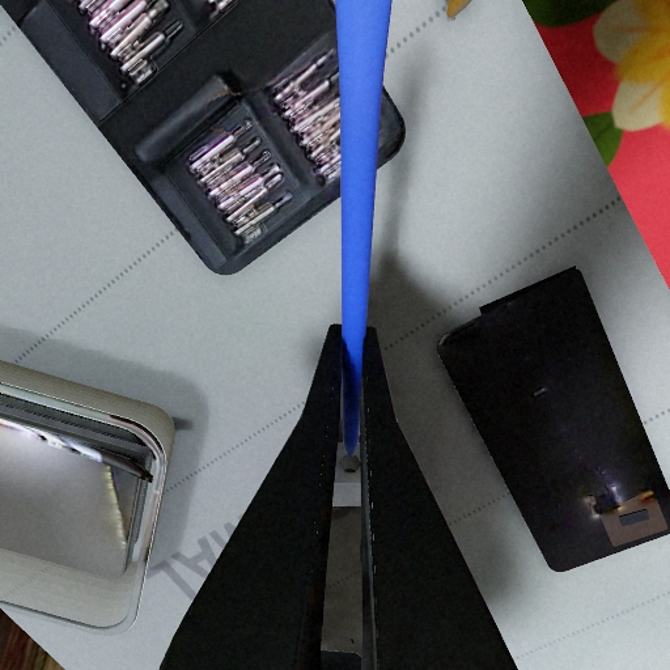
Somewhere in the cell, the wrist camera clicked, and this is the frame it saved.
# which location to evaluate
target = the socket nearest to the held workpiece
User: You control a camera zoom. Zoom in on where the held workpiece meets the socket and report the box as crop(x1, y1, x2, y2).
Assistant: crop(290, 380, 430, 520)
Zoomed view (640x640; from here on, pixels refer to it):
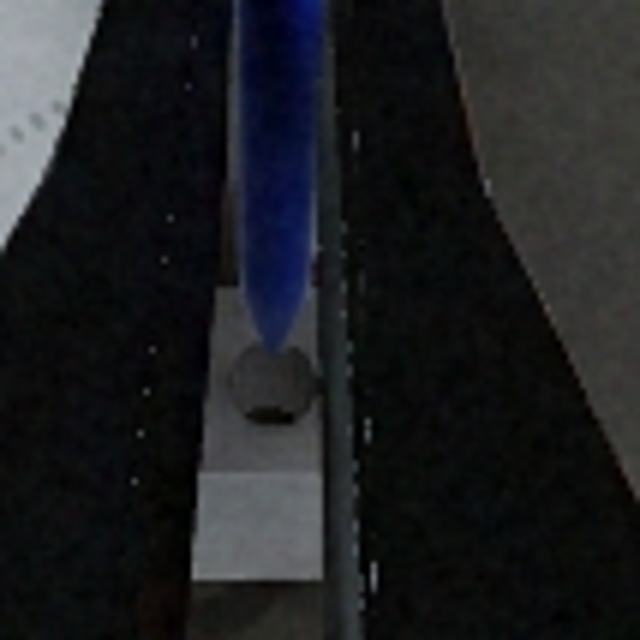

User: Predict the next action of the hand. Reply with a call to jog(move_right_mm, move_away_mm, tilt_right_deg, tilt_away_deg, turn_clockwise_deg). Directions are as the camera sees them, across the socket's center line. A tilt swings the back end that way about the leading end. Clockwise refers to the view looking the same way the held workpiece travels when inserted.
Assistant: jog(0.1, -0.2, 0, 0, 0)

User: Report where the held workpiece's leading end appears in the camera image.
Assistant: (273, 345)

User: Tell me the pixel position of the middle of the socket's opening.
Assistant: (272, 382)

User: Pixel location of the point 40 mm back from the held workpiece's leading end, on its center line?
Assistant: (280, 114)

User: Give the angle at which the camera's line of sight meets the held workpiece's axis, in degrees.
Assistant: 23.1°

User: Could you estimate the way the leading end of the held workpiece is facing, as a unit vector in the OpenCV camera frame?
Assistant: [0.02, 0.65, 0.76]

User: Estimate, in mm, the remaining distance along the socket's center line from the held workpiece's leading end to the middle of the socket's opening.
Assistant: 7.8 mm

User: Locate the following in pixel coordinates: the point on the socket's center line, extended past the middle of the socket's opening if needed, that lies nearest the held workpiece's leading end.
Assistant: (274, 347)

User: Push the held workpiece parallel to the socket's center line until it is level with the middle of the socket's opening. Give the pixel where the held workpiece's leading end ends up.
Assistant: (271, 380)

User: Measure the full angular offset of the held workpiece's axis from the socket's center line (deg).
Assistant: 0.5°
